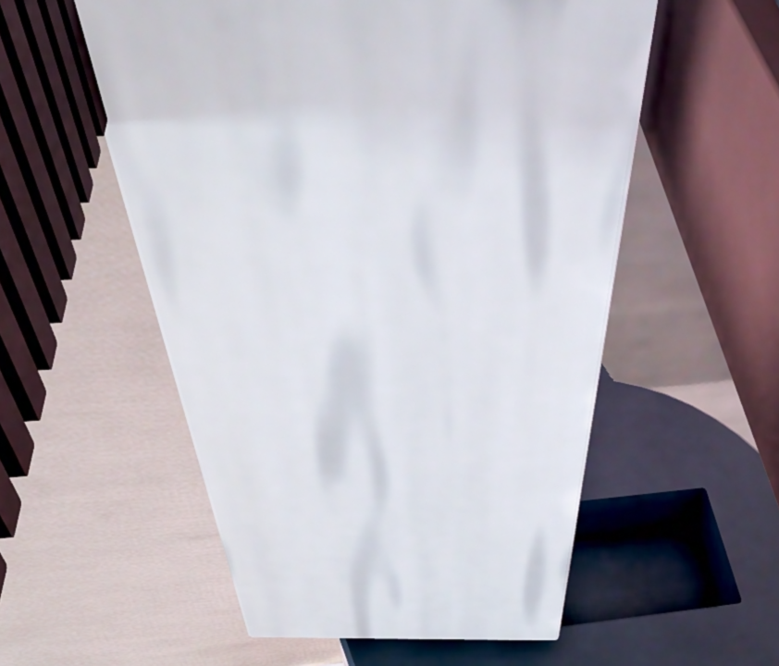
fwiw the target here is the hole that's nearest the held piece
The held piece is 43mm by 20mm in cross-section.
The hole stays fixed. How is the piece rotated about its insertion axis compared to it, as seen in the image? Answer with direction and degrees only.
clockwise 8 degrees
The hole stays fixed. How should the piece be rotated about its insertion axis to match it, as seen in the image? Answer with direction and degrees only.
counterclockwise 8 degrees
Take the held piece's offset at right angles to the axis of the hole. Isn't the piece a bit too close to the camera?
Yes
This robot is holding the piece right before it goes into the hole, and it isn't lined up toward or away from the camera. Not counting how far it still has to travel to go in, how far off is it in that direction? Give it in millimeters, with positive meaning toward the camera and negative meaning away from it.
+4 mm
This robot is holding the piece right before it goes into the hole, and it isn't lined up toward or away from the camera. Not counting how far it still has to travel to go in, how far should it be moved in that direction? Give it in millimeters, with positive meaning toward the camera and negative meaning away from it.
-4 mm
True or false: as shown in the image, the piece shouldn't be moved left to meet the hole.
True
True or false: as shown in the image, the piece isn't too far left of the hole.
False
